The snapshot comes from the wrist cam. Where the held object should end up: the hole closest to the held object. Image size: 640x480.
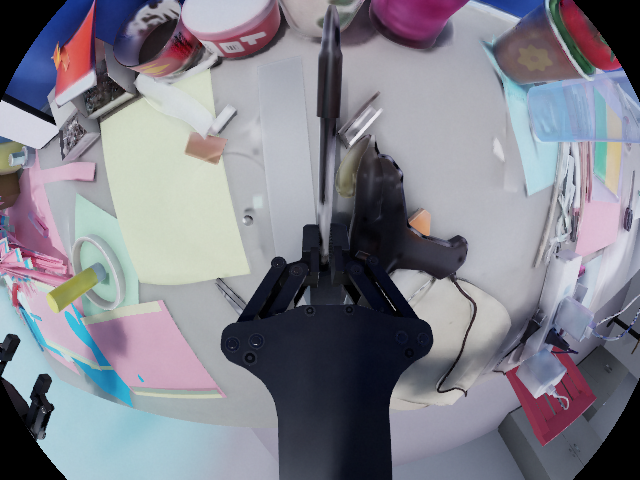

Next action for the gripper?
Shift the held object 0.5 mm right and 3.0 mm to the far side. Then guide it straight in.
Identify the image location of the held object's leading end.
(322,261)
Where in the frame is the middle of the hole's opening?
(323,266)
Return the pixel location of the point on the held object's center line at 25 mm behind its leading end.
(323,229)
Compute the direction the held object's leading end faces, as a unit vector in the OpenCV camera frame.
[-0.02, 0.79, 0.61]
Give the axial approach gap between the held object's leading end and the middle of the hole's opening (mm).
7.6 mm
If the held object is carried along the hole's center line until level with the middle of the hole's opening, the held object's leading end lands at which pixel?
(322,270)
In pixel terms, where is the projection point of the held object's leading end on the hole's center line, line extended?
(323,258)
